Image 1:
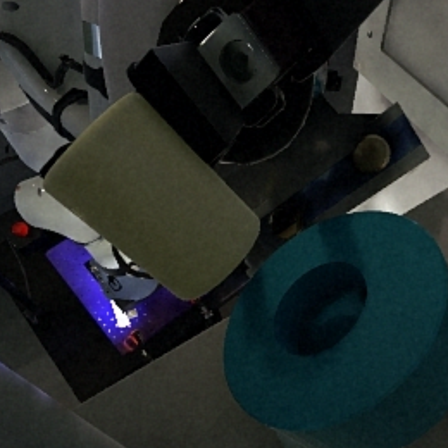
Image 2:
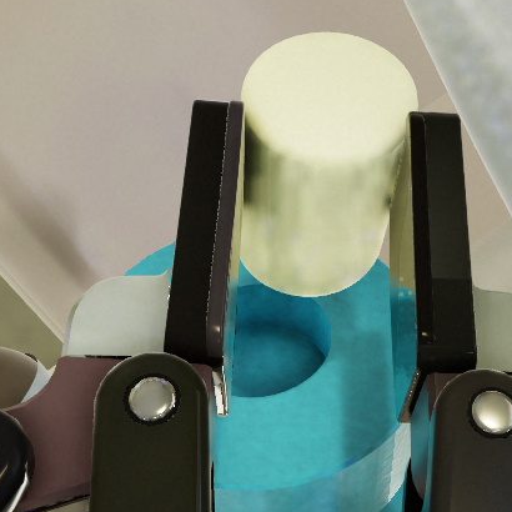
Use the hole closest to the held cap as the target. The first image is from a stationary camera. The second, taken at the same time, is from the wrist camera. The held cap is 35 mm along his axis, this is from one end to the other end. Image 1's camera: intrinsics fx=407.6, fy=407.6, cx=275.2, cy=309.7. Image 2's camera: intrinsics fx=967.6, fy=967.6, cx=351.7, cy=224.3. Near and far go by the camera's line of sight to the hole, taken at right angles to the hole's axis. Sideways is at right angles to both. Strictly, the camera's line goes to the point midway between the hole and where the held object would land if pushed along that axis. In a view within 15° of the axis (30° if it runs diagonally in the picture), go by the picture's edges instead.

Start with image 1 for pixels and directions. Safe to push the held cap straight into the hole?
No. Tilt the held cap's tail end 12° toward the viewer, pivoting on its leading end. Move the held cap 8 mm toward the top of the picture and 5 mm toward the viewer. Then push it straight in.
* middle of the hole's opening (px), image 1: (317, 306)
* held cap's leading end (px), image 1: (221, 260)
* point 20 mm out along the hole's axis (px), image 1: (272, 260)
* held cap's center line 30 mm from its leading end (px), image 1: (111, 153)
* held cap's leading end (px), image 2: (308, 236)
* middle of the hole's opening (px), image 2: (257, 337)
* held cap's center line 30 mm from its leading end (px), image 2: (322, 115)
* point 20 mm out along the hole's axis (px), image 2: (253, 261)
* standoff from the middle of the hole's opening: 27 mm
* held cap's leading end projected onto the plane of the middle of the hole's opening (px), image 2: (307, 341)
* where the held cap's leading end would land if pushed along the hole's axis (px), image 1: (286, 319)
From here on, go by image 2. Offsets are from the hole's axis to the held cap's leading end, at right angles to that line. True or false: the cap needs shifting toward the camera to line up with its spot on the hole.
False
